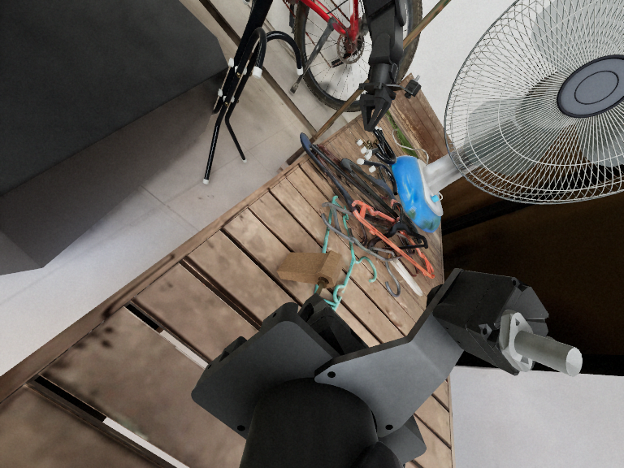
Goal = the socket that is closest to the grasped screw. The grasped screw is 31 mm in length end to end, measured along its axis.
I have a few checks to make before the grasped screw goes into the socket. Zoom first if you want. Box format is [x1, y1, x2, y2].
[260, 230, 360, 330]
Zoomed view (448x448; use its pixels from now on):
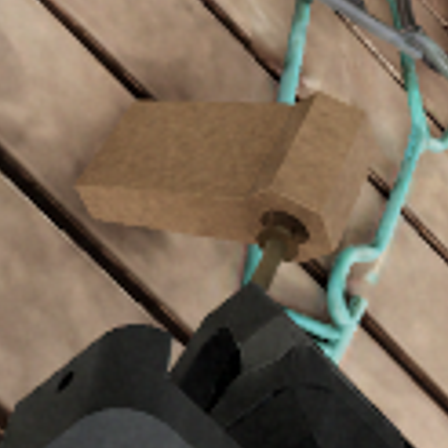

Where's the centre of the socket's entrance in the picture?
[284, 227]

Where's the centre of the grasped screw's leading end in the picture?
[281, 236]

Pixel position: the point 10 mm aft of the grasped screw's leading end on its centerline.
[266, 269]

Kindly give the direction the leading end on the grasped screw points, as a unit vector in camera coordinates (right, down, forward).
[0.38, -0.54, 0.75]

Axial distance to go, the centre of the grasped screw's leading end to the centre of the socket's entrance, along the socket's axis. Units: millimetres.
4.6 mm

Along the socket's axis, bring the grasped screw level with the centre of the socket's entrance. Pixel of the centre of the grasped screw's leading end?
[288, 221]

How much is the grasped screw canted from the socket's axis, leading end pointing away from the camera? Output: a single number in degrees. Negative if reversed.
5
